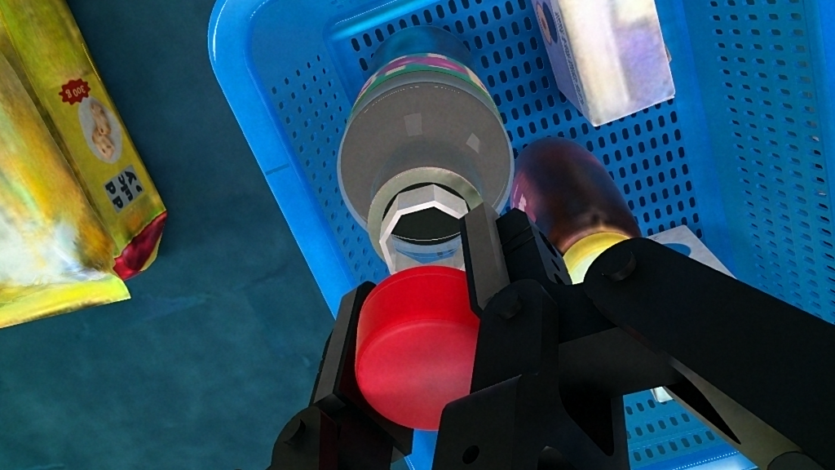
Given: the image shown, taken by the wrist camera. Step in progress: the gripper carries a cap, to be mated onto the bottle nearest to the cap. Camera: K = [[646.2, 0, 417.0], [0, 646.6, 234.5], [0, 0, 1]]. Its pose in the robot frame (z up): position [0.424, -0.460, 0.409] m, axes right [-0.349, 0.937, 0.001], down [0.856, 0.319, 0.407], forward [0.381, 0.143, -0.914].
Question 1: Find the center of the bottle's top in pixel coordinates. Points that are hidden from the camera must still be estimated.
[428, 246]
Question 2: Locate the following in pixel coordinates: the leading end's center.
[433, 326]
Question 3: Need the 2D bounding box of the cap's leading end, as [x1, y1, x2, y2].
[359, 264, 507, 381]
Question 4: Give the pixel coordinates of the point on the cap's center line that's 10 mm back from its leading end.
[432, 359]
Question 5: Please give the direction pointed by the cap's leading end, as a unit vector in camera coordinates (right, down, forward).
[0.03, -0.51, 0.86]
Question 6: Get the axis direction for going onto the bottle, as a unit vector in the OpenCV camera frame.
[0.00, -0.41, 0.91]
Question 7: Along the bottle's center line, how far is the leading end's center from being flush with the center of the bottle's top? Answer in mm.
35.8 mm
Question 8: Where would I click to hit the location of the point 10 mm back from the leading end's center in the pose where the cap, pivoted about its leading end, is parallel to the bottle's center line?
[434, 354]
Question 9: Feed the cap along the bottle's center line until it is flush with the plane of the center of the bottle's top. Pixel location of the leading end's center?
[429, 252]
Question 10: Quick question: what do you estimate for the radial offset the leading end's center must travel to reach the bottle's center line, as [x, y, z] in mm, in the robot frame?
[-1.3, -0.9, 0.0]
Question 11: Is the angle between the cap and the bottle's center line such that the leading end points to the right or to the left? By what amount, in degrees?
2 deg right
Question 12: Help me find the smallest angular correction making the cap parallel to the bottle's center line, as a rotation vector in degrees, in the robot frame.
[0, -7, 0]
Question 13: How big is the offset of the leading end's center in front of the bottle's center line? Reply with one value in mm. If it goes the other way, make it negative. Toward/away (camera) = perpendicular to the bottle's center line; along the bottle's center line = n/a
-1.5
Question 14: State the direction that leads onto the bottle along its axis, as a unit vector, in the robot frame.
[0.00, 0.00, -1.00]
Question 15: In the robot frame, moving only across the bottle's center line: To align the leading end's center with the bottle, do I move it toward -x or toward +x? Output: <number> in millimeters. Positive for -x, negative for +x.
1.3
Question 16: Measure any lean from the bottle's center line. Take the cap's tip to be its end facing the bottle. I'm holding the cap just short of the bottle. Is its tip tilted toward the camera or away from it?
Toward the camera.
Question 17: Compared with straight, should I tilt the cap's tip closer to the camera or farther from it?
Farther from the camera.
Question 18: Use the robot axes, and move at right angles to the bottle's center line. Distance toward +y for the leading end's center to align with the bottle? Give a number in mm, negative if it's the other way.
-0.9
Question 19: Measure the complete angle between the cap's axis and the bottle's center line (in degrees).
7
